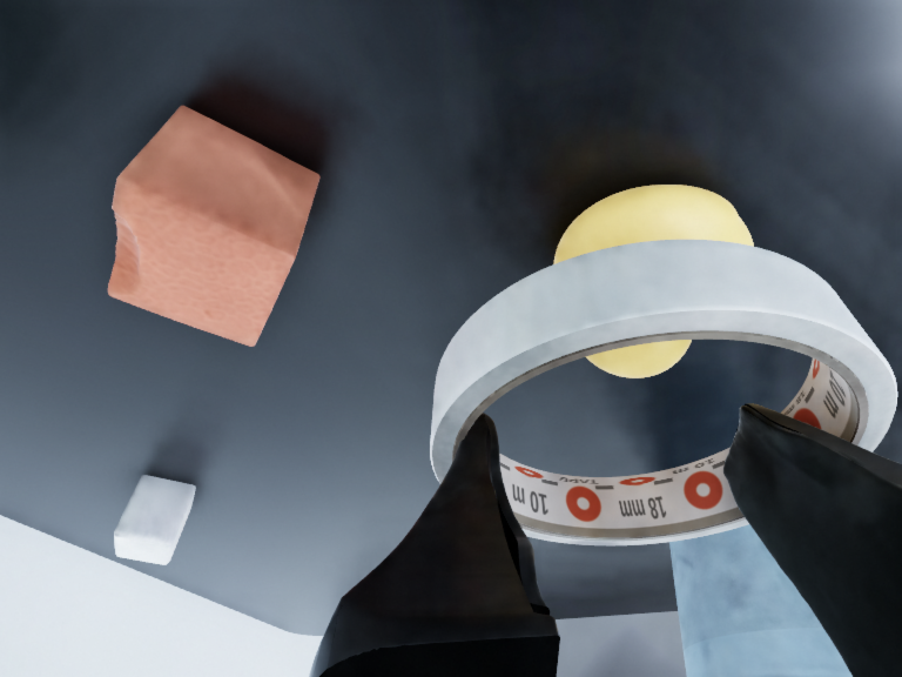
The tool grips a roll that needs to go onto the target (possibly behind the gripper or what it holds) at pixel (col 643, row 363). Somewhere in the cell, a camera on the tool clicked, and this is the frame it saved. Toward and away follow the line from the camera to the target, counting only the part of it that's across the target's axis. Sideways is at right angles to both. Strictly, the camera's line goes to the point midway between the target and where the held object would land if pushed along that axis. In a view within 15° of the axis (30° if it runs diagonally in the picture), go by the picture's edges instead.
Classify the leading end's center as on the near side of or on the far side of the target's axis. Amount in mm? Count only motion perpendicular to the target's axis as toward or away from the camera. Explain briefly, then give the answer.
Leading end at (625, 395), target at (643, 363)
Gap along the axis ≈ 2.5 mm
Pushed straight on, it lands at (623, 386)
Its miss has a component of 18.5 px to the far side
Scale that way ≈ 2.61 px/mm
Offset = 18.5 / 2.61 = 7.1 mm
Final answer: 7.1 mm to the far side

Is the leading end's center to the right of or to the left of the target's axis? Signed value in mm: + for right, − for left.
-5.7

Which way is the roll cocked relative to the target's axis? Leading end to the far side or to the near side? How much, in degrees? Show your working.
Leading end at (625, 395)
10 mm back along its center line: (634, 431)
If it were straight, that would be at (634, 432)
The difference has a component of 0.5 px to the near side
At about 2.4 px/mm, that's 0.5 / 2.4 = 0.2 mm
Its rear end leans asin(0.2 / 10) = 1° that way, so its leading end points to the far side
Final answer: 1 deg to the far side

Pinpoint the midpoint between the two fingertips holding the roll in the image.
(613, 441)

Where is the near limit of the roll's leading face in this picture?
(581, 249)

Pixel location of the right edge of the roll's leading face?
(848, 347)

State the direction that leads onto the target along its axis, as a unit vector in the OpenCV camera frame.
[0.03, -0.74, 0.67]

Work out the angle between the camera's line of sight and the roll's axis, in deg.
54
